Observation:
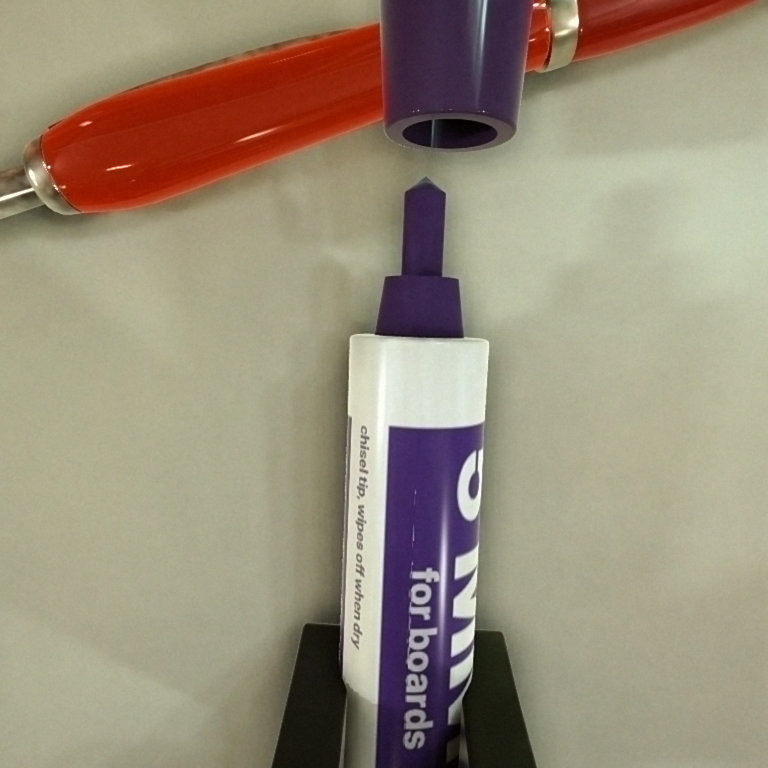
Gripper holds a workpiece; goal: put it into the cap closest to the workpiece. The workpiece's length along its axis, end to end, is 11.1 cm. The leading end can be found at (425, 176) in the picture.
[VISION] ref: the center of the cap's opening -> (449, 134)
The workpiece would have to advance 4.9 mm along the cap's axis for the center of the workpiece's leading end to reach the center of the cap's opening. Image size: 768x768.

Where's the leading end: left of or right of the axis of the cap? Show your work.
Leading end at (425, 176), cap at (449, 134)
Gap along the axis ≈ 4.9 mm
Pushed straight in, it lands at (427, 133)
Its miss has a component of 21.9 px left
Scale that way ≈ 8.49 px/mm
Offset = 21.9 / 8.49 = 2.6 mm
=> Left
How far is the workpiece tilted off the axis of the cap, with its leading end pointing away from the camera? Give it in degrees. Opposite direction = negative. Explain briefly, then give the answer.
If it were straight, the workpiece would be seen about 77° from end-on
It's seen about 76° from end-on
Its rear end leans 77 - 76 = 1° towards the camera, so its leading end points away from the camera
=> 1
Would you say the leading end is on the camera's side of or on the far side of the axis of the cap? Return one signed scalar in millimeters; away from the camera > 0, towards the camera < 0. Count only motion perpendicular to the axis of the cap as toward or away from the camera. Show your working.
Leading end at (425, 176), cap at (449, 134)
Gap along the axis ≈ 4.9 mm
Pushed straight in, it lands at (427, 133)
Its miss has a component of 1.1 px towards the camera
Scale that way ≈ 2.68 px/mm
Offset = 1.1 / 2.68 = 0.4 mm
=> -0.4
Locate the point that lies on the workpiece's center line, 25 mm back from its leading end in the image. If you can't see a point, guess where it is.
(417, 385)
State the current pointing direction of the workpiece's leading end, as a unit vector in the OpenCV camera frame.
[0.04, -0.99, -0.11]
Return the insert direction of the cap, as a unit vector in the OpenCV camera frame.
[0.04, -0.99, -0.11]
